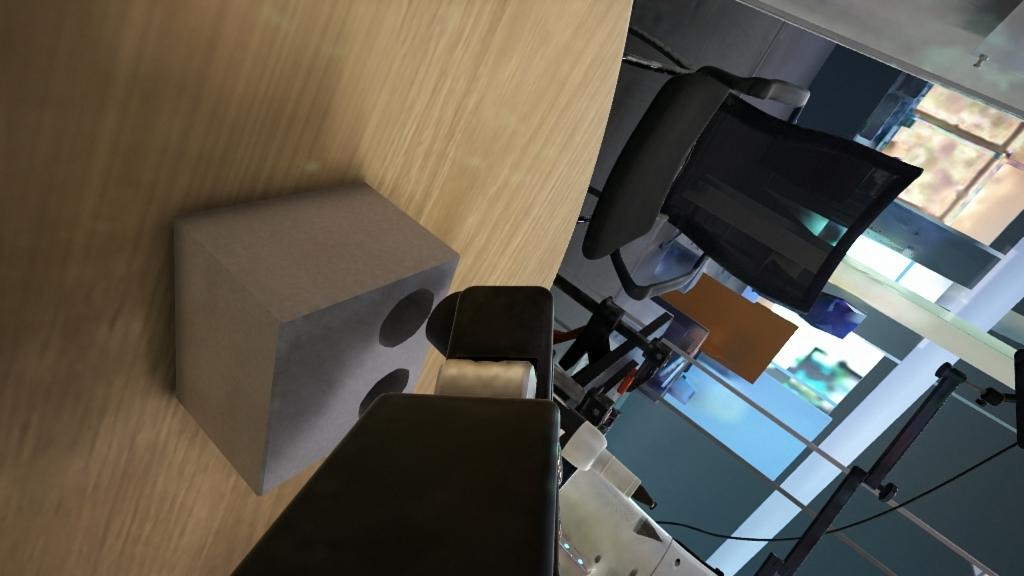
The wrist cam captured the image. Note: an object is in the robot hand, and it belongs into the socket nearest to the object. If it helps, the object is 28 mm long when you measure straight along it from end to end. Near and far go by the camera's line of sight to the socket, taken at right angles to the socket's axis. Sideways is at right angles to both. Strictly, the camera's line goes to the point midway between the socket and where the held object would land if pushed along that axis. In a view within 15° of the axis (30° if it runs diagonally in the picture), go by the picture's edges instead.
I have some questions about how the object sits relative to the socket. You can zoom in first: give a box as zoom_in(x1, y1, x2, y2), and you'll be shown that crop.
zoom_in(330, 190, 520, 380)
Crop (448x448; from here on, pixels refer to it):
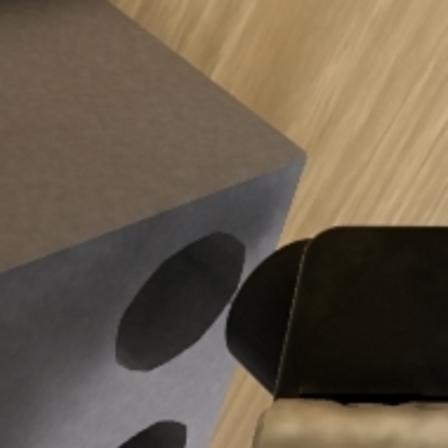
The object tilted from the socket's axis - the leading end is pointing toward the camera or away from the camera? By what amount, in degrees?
Away, 10°
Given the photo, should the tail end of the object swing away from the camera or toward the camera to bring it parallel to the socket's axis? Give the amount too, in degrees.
Away, 10°
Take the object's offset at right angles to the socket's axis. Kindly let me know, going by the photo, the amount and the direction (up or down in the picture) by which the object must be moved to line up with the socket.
Down, 7.2 mm
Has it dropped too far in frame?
No
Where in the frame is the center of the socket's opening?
x=182, y=303
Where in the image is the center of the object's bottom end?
x=282, y=301
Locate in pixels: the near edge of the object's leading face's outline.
x=249, y=271
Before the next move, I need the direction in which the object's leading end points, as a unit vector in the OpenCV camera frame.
[-0.70, -0.49, 0.52]
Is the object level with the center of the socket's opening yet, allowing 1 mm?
No
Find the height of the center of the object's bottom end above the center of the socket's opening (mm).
9.5 mm
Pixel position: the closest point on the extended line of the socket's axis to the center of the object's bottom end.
x=241, y=353
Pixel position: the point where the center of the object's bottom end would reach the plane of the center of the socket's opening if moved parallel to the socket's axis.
x=222, y=251
